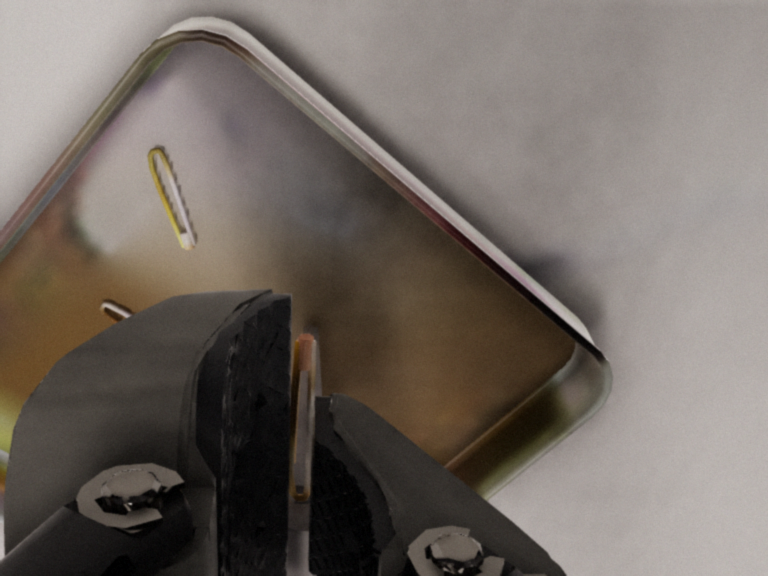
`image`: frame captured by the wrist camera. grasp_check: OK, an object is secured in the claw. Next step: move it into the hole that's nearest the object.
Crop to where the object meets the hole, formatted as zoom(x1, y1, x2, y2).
zoom(140, 310, 380, 550)
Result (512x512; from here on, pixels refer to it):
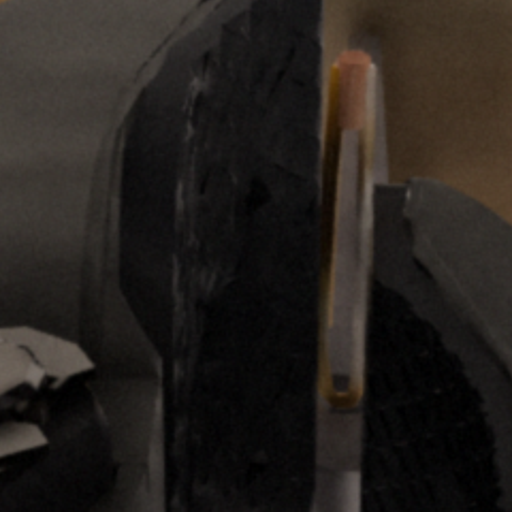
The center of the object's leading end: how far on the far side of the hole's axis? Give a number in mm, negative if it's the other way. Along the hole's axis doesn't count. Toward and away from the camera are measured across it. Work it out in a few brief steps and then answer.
Leading end at [340, 408], hole at [364, 393]
Gap along the axis ≈ 0.2 mm
Pushed straight in, it lands at [339, 410]
Its miss has a component of 17.1 px closer to the camera
Scale that way ≈ 9.58 px/mm
Offset = 17.1 / 9.58 = 1.8 mm
Final answer: -1.8
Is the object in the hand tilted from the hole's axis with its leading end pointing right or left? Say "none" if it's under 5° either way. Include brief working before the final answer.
Leading end at [340, 408]
20 mm back along its center line: [350, 171]
If it were straight, that would be at [352, 193]
The difference has a component of 3.3 px left
At about 14.45 px/mm, that's 3.3 / 14.45 = 0.2 mm
Its back end leans asin(0.2 / 20) = 1° that way, so its leading end points right
Final answer: none
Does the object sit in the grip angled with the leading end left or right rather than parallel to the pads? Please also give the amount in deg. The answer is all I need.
1° left
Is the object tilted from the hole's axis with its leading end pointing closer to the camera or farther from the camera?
closer
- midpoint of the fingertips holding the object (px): [345, 236]
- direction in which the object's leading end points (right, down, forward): [-0.07, 0.92, 0.37]
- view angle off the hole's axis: 46°
